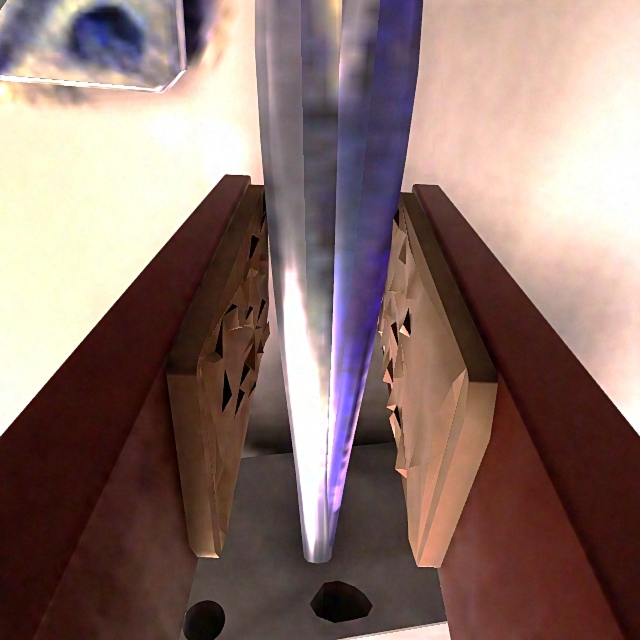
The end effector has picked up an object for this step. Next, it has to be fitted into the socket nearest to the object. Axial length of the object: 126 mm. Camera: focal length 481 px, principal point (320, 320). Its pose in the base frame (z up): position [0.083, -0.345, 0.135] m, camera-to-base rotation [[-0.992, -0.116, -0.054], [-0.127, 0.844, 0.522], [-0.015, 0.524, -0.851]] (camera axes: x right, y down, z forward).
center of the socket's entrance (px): (340, 600)
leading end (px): (317, 556)
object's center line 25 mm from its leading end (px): (320, 481)
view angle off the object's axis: 31 degrees
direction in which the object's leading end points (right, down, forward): [-0.02, 0.84, 0.54]
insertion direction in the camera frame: [-0.03, 0.85, 0.52]
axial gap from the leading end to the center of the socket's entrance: 6.8 mm
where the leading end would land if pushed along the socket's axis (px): (316, 574)
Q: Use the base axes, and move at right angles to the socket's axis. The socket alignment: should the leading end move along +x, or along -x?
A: -x
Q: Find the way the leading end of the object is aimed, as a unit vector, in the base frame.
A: [-0.11, 0.99, -0.02]
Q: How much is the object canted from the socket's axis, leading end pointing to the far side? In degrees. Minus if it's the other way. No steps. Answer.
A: +1
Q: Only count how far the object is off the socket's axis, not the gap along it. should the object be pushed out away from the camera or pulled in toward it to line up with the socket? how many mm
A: pulled in toward the camera, 5.1 mm
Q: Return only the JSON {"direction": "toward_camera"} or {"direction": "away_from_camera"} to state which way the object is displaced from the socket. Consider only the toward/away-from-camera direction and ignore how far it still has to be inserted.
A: {"direction": "away_from_camera"}
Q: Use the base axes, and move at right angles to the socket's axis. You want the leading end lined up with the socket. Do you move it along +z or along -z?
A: +z
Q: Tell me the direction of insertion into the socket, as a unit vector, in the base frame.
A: [-0.09, 1.00, 0.00]
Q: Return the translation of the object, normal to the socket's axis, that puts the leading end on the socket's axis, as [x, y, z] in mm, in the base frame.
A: [-5.2, -0.5, 5.5]
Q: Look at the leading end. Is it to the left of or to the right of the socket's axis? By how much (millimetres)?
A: left, 5.6 mm
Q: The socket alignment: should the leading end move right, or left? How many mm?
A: right, 5.6 mm
